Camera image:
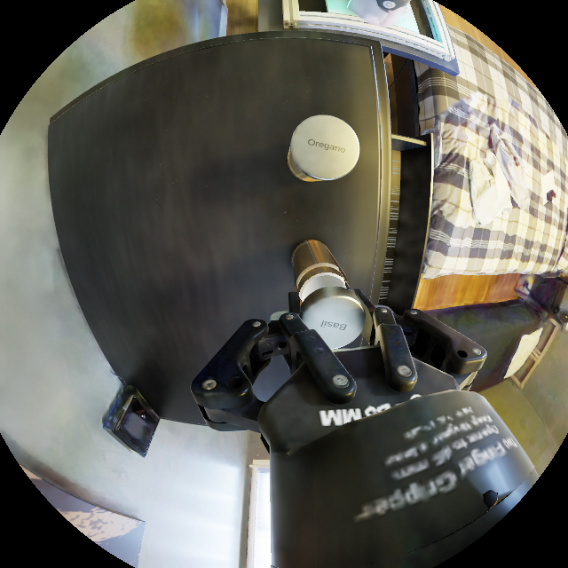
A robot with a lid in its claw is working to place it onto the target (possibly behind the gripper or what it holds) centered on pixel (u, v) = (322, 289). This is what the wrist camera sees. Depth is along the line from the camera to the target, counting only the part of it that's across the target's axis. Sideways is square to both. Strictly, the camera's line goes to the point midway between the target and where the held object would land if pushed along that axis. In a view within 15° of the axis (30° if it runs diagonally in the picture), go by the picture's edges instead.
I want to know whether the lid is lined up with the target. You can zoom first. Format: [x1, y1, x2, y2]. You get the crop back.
[270, 230, 390, 350]
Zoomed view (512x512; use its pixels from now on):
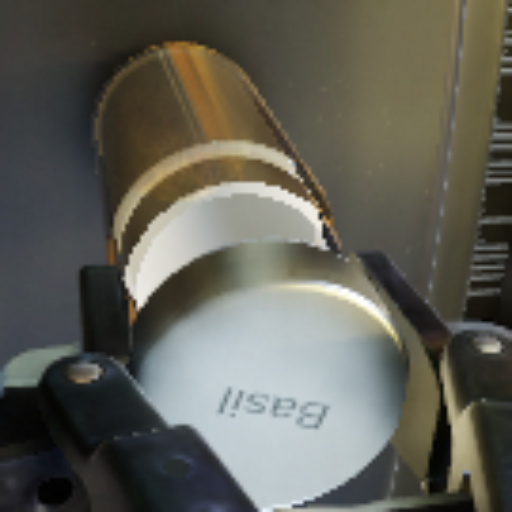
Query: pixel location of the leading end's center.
(257, 357)
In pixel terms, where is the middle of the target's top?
(224, 255)
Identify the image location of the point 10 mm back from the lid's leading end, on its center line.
(268, 394)
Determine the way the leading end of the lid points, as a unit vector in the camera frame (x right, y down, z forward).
[-0.01, -0.45, 0.89]
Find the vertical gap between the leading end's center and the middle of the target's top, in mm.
28.9 mm
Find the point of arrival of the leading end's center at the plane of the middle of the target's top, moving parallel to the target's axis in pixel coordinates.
(227, 273)
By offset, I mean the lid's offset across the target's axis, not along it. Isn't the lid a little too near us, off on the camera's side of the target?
No
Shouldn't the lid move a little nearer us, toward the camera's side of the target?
Yes
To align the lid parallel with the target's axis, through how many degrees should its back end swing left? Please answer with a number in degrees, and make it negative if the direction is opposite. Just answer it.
0
